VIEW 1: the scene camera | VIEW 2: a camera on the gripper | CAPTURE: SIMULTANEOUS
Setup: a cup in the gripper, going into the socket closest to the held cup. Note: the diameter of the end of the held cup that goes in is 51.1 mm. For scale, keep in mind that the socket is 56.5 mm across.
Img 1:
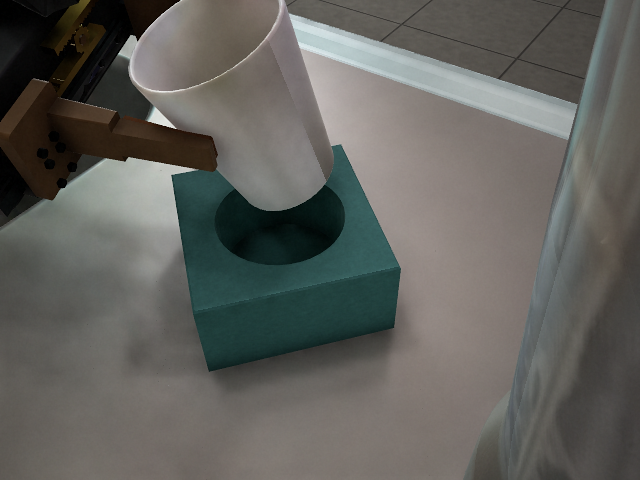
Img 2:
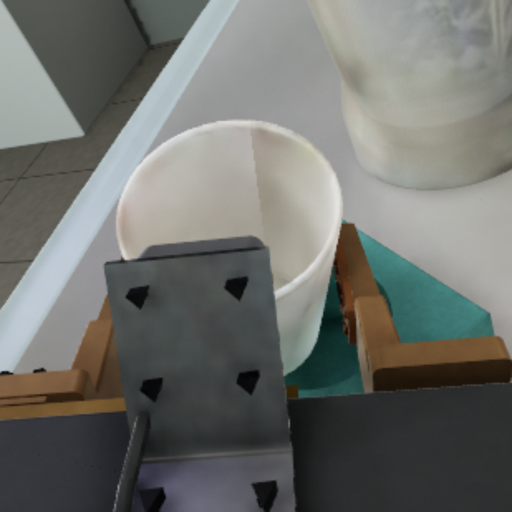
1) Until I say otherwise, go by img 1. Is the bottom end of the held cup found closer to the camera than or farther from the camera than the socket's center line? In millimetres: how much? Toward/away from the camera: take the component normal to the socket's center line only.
Farther, 17.9 mm
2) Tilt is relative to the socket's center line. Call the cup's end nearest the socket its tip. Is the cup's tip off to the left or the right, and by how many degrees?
The right, 20°
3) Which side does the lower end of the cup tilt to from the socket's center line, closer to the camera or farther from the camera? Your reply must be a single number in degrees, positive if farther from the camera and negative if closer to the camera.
5
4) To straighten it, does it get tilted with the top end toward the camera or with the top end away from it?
Top away
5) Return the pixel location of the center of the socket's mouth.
[279, 216]
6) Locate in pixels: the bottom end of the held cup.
[287, 172]
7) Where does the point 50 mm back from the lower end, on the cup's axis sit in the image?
[236, 87]
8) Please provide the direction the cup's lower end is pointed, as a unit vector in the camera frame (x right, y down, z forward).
[0.35, 0.56, 0.75]
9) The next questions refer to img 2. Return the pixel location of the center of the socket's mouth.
[314, 322]
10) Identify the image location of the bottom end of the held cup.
[258, 322]
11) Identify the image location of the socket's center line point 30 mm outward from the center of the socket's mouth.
[289, 267]
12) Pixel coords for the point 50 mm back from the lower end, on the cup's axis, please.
[240, 253]
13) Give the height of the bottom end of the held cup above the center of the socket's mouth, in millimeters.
9.5 mm
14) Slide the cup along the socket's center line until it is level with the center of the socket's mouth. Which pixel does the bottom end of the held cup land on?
[267, 338]
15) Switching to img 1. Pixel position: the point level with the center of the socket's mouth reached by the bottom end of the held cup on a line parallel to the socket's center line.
[289, 188]
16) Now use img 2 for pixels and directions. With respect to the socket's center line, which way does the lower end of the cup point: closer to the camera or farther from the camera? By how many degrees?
Farther, 20°
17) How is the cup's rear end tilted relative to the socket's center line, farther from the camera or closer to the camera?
Closer
